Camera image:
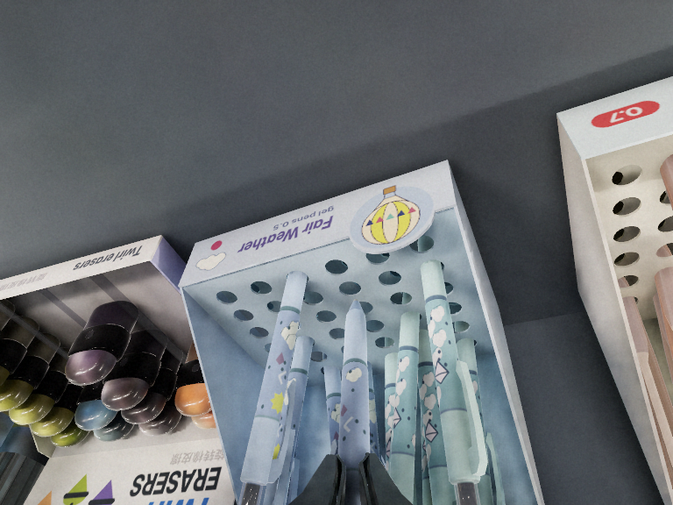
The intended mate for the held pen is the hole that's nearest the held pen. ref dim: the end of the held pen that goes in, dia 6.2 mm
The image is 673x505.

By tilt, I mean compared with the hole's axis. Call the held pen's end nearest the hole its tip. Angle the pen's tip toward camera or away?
toward
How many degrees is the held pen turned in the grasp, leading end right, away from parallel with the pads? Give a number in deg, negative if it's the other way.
0
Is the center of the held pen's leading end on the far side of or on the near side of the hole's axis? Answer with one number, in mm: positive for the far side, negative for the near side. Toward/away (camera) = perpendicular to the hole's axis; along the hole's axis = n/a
2.6
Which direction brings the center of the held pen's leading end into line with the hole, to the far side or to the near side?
Near side
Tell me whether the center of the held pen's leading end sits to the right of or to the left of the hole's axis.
Right
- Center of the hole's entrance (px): (350, 288)
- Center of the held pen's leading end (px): (356, 300)
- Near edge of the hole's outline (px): (350, 281)
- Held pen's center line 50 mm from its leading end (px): (354, 367)
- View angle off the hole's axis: 48°
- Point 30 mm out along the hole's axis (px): (348, 335)
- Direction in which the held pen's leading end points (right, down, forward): [0.05, -0.48, 0.88]
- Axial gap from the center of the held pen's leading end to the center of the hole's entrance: 5.8 mm
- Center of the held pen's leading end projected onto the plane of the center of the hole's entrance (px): (356, 292)
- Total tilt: 16°
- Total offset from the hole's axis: 4.1 mm
